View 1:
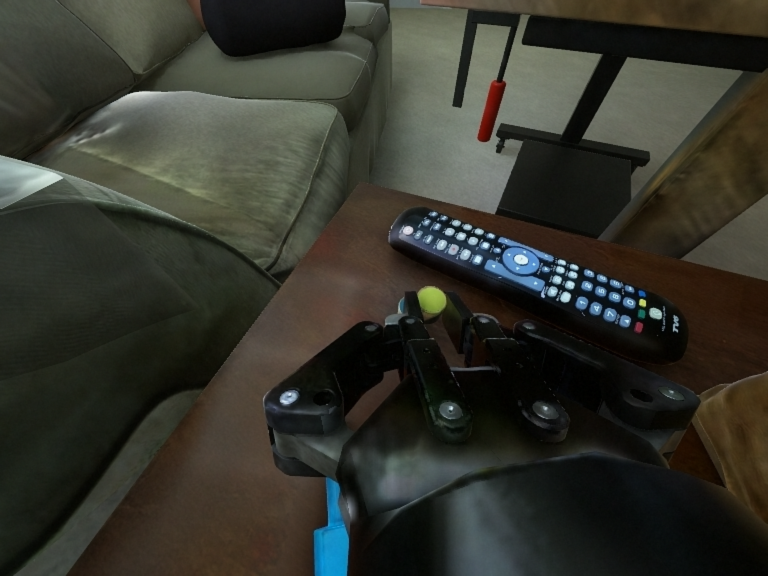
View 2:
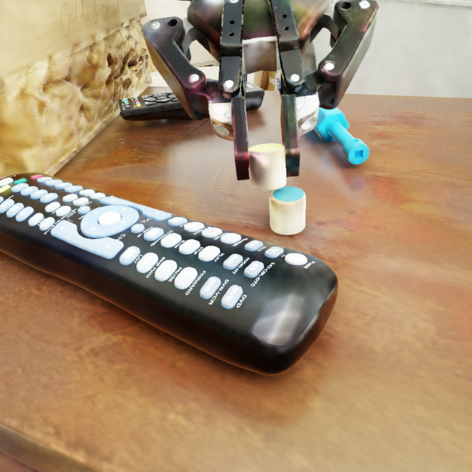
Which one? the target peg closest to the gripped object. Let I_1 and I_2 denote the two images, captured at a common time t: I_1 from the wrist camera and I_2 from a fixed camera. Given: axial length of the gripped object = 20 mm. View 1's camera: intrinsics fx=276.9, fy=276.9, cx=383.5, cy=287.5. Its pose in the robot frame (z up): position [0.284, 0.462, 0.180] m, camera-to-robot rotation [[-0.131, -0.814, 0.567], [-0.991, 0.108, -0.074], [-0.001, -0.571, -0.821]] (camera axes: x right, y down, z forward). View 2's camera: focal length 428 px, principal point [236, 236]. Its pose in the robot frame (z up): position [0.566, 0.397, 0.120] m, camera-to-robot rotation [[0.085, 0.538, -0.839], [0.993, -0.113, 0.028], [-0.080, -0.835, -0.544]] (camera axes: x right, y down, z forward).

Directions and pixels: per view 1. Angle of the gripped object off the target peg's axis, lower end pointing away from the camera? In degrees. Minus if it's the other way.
8
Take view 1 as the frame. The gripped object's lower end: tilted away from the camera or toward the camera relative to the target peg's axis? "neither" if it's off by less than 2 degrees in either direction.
away
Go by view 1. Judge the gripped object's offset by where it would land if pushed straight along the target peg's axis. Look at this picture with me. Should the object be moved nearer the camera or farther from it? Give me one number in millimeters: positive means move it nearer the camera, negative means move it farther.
-3.6 mm
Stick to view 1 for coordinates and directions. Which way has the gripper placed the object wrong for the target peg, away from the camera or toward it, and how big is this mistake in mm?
Toward the camera, 3.6 mm.
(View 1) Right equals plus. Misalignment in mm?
10.4 mm
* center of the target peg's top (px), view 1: [411, 305]
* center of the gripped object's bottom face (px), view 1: [426, 311]
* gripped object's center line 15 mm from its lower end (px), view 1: [430, 302]
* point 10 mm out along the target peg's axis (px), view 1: [413, 297]
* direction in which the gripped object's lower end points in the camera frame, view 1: [-0.02, 0.45, 0.89]
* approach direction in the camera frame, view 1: [0.00, 0.57, 0.82]
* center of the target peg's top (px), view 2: [287, 194]
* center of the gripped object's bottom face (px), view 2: [268, 185]
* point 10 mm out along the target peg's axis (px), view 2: [286, 175]
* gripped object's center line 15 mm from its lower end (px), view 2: [266, 156]
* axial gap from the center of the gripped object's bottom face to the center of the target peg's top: 2.5 mm
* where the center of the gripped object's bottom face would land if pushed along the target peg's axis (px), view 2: [268, 189]
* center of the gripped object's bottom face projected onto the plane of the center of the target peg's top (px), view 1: [426, 313]
